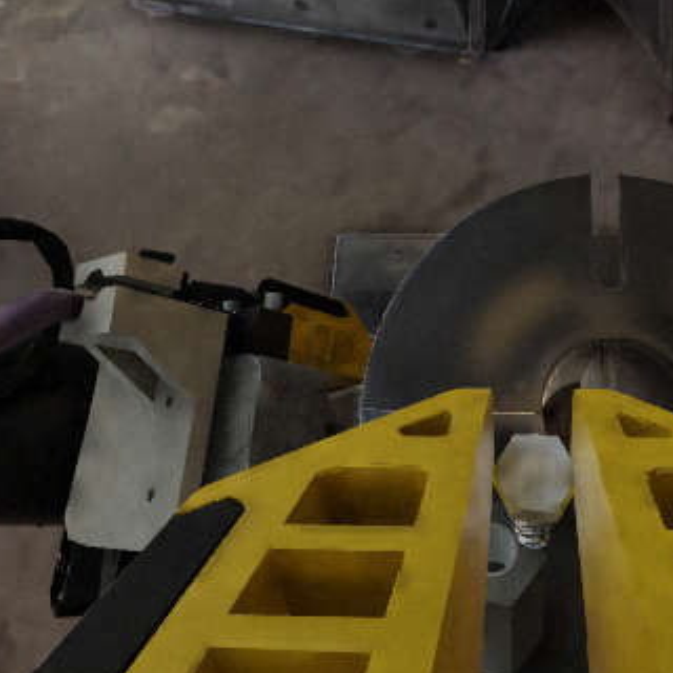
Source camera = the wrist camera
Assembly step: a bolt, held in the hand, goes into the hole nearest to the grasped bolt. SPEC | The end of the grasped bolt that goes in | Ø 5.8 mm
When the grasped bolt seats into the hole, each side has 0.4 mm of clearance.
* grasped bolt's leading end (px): (533, 528)
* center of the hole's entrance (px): (491, 548)
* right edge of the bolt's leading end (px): (553, 529)
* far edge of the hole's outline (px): (492, 526)
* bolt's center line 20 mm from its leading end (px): (535, 482)
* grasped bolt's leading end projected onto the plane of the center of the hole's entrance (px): (533, 532)
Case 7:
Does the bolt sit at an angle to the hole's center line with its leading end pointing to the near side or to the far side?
far side
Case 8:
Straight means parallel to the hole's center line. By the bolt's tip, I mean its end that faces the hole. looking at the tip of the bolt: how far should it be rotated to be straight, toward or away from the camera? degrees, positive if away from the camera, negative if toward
-5°
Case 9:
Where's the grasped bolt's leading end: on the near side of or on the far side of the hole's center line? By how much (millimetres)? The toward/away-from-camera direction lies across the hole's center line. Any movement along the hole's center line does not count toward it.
far side, 2.6 mm
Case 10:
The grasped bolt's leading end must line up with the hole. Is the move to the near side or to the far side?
near side
